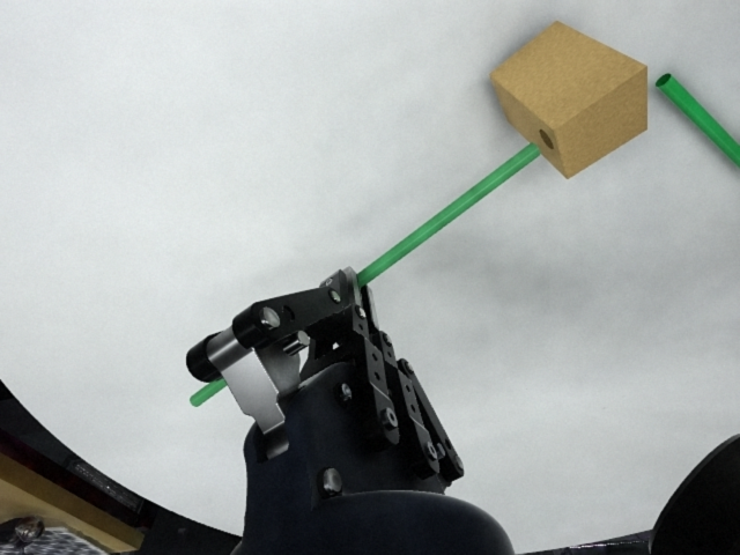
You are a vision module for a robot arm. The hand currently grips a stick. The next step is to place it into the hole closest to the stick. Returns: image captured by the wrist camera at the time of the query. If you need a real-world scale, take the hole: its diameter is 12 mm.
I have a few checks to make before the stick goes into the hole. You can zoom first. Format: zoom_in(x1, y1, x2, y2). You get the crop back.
zoom_in(460, 90, 580, 210)
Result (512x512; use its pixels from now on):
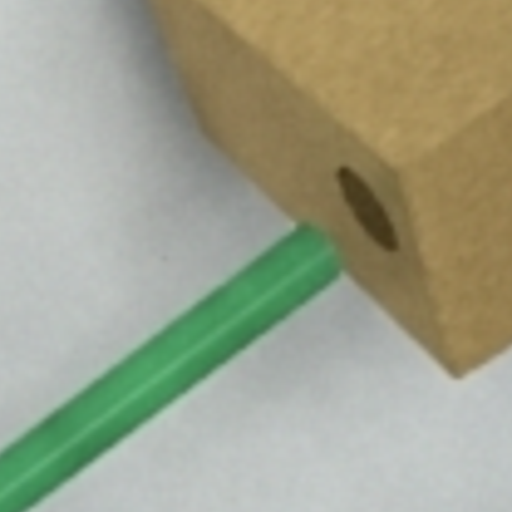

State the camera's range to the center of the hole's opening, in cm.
20.3 cm

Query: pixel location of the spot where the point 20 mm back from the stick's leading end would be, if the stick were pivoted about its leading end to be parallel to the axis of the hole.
(167, 354)

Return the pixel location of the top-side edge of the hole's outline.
(338, 165)

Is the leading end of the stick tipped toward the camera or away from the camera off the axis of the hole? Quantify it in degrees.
Away, 10 deg

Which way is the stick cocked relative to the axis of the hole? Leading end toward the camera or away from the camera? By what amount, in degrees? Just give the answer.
Away, 10 deg

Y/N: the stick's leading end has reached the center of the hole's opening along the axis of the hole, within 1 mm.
No

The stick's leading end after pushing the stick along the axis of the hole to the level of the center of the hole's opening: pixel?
(365, 219)

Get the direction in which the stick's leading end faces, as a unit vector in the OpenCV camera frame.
[0.79, -0.58, -0.17]

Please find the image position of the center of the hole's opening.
(366, 209)

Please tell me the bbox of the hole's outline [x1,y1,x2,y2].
[337, 165, 397, 252]

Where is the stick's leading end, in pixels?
(319, 251)

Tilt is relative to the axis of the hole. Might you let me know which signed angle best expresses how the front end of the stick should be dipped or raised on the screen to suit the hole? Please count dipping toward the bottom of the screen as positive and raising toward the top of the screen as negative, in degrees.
+2°

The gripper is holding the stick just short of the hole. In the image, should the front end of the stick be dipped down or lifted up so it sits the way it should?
down
